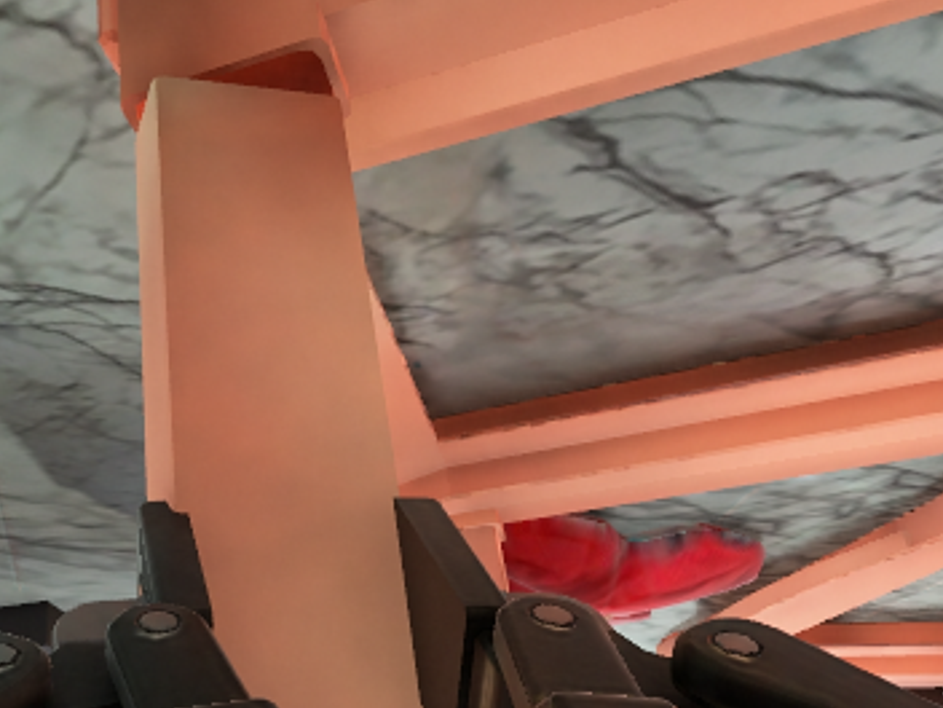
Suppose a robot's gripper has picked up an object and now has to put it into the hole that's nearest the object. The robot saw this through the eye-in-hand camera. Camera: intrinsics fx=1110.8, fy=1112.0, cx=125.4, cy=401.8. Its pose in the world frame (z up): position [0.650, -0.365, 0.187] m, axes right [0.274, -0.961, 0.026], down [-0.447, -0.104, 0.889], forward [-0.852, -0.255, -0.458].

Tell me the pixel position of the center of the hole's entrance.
[236, 109]

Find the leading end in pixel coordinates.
[235, 123]

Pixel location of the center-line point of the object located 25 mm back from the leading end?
[245, 229]

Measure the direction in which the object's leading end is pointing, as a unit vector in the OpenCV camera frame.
[-0.02, -0.88, 0.47]

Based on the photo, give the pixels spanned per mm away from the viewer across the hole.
3.6

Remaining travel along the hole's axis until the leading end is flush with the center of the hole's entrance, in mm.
4 mm

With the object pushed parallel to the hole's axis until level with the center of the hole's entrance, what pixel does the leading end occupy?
[234, 107]

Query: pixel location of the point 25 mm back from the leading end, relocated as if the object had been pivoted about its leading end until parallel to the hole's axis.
[245, 230]

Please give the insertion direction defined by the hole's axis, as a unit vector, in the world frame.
[0.00, 0.00, -1.00]

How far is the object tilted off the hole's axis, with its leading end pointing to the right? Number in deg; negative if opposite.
0.1

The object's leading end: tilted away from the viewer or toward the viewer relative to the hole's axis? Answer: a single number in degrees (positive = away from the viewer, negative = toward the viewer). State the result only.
0.9

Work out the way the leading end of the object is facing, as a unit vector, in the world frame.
[-0.01, -0.01, -1.00]

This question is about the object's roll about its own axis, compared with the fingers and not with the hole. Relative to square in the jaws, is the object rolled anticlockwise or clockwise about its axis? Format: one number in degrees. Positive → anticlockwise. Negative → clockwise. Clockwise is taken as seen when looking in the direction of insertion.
-8.4

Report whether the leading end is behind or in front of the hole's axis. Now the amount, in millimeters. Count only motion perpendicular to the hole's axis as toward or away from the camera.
in front, 1 mm

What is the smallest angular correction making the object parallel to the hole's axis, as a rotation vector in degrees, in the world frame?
[0, -1, 0]

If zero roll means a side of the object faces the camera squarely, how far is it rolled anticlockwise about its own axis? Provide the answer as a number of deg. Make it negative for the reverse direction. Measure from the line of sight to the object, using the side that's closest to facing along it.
-18.7

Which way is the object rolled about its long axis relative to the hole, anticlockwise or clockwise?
clockwise

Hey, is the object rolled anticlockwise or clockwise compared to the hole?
clockwise
